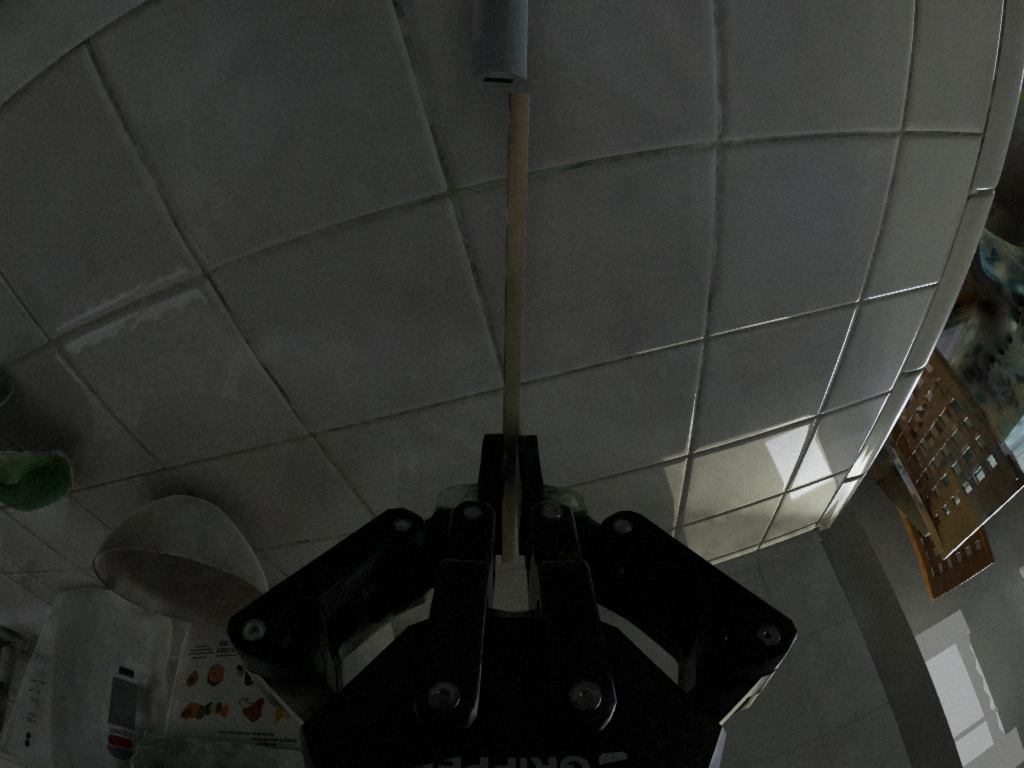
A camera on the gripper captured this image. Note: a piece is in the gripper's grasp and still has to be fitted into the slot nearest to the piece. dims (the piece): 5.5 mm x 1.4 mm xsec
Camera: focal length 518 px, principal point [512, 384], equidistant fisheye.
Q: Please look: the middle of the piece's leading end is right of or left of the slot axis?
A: right
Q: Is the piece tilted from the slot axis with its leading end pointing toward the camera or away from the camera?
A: toward
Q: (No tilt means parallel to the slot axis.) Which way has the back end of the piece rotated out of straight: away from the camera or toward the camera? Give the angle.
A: Away from the camera, 12°
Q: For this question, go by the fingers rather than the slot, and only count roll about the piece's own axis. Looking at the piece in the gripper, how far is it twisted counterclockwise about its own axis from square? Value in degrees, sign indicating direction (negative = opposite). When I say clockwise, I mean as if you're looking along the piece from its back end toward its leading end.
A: -16
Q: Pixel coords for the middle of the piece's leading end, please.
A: [519, 92]
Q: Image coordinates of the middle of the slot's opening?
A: [498, 80]
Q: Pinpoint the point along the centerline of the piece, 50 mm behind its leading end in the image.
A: [514, 268]
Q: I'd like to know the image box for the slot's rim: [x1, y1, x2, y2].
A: [482, 77, 514, 83]
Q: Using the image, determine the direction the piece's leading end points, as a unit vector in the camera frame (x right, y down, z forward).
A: [0.02, -0.88, -0.47]
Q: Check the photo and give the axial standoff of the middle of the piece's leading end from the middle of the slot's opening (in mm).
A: 4 mm
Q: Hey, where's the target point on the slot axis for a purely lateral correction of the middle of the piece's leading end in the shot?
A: [498, 93]
